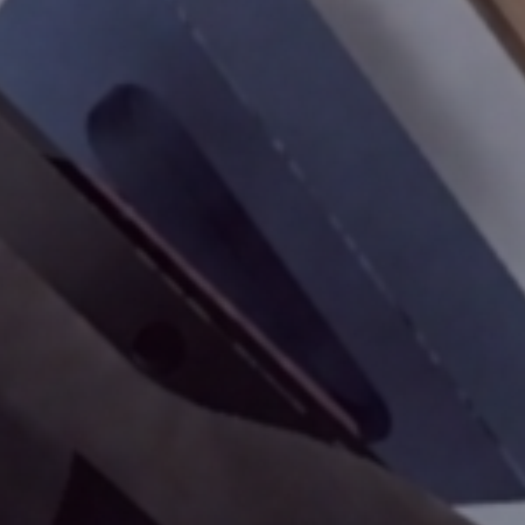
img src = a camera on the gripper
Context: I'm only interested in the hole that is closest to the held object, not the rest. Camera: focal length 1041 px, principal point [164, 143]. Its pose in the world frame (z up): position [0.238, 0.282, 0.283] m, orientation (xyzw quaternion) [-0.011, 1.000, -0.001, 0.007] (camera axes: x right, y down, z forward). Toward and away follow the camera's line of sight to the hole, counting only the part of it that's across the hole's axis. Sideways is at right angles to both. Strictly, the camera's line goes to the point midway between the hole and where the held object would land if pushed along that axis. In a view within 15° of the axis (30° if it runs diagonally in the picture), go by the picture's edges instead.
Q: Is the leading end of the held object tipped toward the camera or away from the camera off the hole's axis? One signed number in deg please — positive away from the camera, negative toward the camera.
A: -7
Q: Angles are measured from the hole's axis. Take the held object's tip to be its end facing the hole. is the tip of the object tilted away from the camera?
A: no
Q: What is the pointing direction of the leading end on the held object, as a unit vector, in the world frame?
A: [-0.57, -0.68, -0.47]
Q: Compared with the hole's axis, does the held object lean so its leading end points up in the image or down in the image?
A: up
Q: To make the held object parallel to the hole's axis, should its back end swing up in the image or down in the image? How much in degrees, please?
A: 10 deg up
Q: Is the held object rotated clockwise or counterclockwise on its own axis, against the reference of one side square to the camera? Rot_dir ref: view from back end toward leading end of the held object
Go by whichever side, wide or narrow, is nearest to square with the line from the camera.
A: clockwise
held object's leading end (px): [201, 299]
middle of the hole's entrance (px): [231, 270]
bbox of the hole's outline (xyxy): [85, 84, 389, 449]
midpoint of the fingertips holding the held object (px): [78, 443]
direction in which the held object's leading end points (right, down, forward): [0.59, -0.66, 0.46]
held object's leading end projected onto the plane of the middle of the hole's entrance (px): [232, 272]
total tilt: 12 deg
